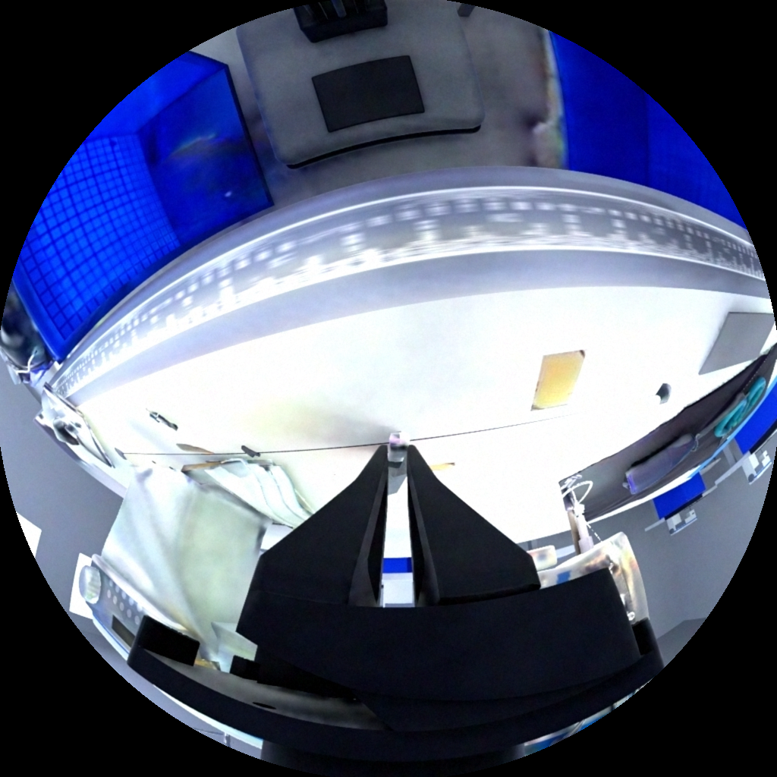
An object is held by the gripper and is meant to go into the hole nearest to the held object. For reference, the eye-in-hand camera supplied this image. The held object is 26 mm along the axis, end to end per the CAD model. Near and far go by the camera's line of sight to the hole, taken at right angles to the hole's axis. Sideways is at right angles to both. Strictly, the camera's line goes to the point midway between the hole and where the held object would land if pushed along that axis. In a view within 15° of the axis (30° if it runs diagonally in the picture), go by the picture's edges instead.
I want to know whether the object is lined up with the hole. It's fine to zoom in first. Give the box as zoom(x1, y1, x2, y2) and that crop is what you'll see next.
zoom(350, 420, 450, 520)
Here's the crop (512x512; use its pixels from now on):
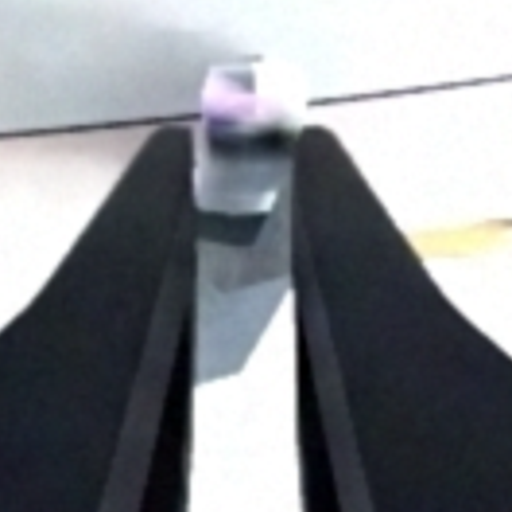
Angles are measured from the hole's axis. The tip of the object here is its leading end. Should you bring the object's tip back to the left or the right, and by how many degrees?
The left, 3°
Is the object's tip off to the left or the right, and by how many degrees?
The right, 3°
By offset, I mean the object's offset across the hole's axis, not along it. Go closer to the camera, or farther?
Closer.
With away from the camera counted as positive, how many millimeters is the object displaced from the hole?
2.5 mm
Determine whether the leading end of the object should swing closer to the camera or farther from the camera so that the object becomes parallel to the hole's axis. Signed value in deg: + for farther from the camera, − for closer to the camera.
-16
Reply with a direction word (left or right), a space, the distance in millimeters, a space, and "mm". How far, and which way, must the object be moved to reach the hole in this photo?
right 1.2 mm
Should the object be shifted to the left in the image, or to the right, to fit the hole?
It should be shifted to the right.
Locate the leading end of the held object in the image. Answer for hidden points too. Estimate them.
(233, 188)
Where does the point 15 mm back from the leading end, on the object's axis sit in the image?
(244, 138)
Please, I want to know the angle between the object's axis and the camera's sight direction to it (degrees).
16
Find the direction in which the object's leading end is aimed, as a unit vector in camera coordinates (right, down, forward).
[-0.03, 0.50, 0.86]
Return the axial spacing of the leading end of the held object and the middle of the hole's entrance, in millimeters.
0.8
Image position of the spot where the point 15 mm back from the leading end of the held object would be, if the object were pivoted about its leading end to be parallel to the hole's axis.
(271, 100)
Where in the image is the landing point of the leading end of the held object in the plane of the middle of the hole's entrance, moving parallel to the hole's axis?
(232, 192)
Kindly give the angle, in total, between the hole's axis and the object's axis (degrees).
16
